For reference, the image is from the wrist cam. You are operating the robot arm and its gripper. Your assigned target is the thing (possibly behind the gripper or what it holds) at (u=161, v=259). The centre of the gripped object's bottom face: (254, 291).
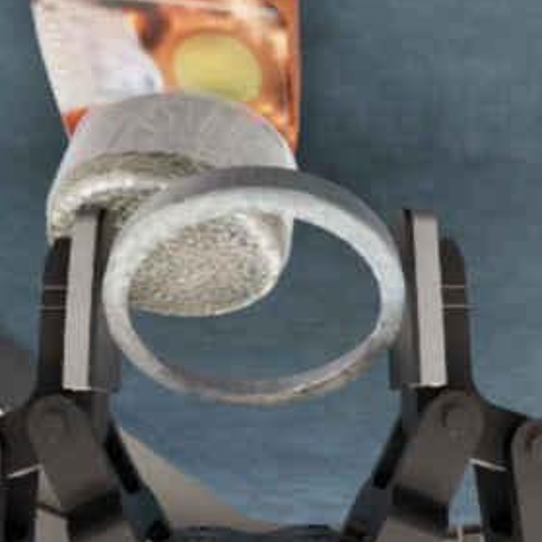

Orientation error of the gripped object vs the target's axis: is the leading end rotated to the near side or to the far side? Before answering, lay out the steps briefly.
If it were straight, the gripped object would be seen about 59° from end-on
It's seen about 44° from end-on
Its back end leans 59 - 44 = 15° to the near side, so its leading end points to the far side
=> Far side
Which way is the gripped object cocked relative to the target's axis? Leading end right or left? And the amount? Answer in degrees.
Left, 3°
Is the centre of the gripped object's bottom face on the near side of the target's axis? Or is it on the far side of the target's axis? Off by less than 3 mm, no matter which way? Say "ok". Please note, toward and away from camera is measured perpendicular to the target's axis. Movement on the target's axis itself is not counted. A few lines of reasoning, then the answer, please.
Leading end at (254, 291), target at (161, 259)
Gap along the axis ≈ 9.5 mm
Pushed straight on, it lands at (258, 254)
Its miss has a component of 21.7 px to the near side
Scale that way ≈ 2.46 px/mm
Offset = 21.7 / 2.46 = 8.8 mm
=> Near side
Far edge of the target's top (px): (159, 316)
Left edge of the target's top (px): (46, 241)
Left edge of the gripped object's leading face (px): (108, 272)
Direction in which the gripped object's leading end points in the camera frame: [-0.10, -0.72, 0.69]
